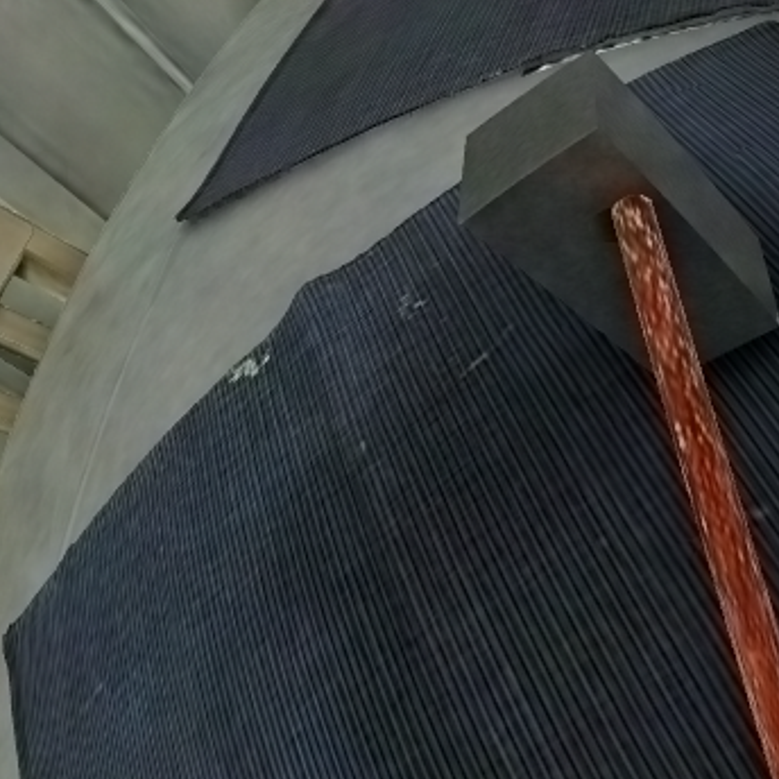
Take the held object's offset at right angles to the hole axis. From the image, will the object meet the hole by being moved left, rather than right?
Yes
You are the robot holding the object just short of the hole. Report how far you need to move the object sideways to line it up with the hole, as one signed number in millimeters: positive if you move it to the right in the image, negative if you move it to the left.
-4.1 mm
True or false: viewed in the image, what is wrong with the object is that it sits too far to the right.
True
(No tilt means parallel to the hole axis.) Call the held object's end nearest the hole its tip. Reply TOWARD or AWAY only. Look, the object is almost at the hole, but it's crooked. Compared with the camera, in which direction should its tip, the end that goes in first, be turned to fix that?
AWAY
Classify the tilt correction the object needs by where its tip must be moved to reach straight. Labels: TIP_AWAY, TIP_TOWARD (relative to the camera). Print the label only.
TIP_AWAY
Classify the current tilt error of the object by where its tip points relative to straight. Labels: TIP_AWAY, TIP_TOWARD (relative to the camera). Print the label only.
TIP_TOWARD
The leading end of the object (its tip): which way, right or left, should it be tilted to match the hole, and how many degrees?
Right, 6°
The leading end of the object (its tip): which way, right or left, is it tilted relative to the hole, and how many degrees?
Left, 6°
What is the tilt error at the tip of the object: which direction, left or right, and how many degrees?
Left, 6°
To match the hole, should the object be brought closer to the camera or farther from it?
Farther
